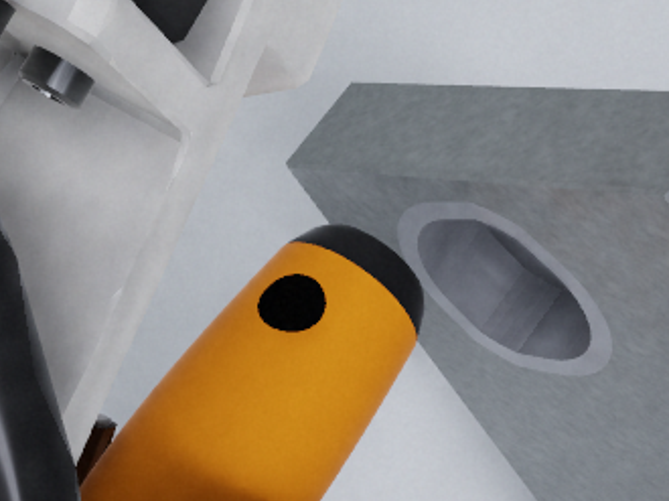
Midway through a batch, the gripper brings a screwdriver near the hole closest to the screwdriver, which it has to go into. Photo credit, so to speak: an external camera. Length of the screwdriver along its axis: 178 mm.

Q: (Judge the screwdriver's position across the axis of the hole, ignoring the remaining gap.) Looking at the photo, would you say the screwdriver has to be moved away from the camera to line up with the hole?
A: Yes
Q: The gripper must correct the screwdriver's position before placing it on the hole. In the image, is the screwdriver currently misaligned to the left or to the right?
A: To the left
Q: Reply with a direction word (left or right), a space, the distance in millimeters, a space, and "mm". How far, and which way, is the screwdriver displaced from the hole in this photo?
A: left 16.5 mm
